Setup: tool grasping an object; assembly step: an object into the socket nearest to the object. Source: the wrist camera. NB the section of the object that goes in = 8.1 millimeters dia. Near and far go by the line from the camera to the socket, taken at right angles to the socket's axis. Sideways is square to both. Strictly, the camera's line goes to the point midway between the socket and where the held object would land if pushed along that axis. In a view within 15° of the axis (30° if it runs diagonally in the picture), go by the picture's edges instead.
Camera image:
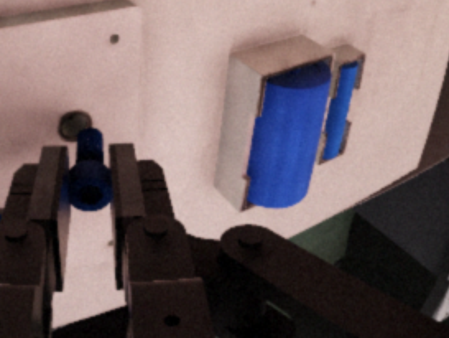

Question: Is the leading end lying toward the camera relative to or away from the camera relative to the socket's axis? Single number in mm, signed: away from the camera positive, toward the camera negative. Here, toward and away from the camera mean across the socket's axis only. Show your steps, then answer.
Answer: Leading end at [89, 137], socket at [74, 126]
Gap along the axis ≈ 11.6 mm
Pushed straight in, it lands at [76, 119]
Its miss has a component of 4.9 px toward the camera
Scale that way ≈ 2.38 px/mm
Offset = 4.9 / 2.38 = 2.1 mm
Answer: -2.1
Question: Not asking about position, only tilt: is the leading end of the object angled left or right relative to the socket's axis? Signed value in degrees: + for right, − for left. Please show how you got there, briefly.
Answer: Leading end at [89, 137]
20 mm back along its center line: [89, 177]
If it were straight, that would be at [116, 173]
The difference has a component of 24.2 px left
At about 3.54 px/mm, that's 24.2 / 3.54 = 6.8 mm
Its tail end leans asin(6.8 / 20) = 20° that way, so its leading end points right
Answer: 20
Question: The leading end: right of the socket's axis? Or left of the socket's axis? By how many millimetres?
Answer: Right, 1.9 mm
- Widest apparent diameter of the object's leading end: 26 px
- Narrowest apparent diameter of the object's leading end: 21 px
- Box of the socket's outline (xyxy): [62, 114, 86, 137]
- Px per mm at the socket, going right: 3.0
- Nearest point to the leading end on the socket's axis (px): [87, 144]
